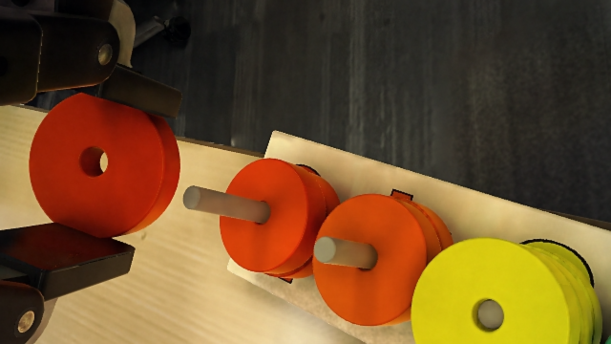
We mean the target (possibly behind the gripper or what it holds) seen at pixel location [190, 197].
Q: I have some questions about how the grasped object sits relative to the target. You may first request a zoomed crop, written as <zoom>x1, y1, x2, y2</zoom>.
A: <zoom>50, 60, 250, 260</zoom>
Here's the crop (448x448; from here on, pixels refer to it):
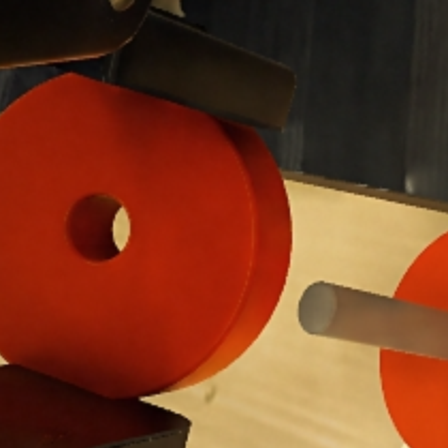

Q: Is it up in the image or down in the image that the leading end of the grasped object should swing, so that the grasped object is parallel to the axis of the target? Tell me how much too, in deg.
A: down, 6 degrees

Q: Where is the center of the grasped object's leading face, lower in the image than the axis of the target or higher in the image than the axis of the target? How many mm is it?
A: higher, 4.0 mm

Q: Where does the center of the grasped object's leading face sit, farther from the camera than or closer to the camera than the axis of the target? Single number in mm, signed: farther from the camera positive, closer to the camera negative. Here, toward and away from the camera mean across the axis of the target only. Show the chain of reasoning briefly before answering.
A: Leading end at (146, 235), target at (314, 307)
Gap along the axis ≈ 20.4 mm
Pushed straight on, it lands at (276, 266)
Its miss has a component of 46.6 px farther from the camera
Scale that way ≈ 5.36 px/mm
Offset = 46.6 / 5.36 = 8.7 mm
=> 8.7

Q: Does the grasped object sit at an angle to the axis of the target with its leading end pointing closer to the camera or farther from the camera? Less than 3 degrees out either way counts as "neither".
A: farther

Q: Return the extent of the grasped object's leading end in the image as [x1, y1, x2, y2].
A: [4, 79, 293, 393]

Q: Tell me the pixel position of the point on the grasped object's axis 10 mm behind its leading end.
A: (101, 234)

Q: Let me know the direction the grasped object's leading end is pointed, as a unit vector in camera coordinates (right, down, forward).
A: [0.19, 0.00, 0.98]

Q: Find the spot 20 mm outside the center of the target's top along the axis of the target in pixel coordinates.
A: (186, 280)

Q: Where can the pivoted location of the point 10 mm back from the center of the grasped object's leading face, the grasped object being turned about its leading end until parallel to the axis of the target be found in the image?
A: (72, 218)

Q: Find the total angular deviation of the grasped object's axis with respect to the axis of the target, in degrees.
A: 27 degrees
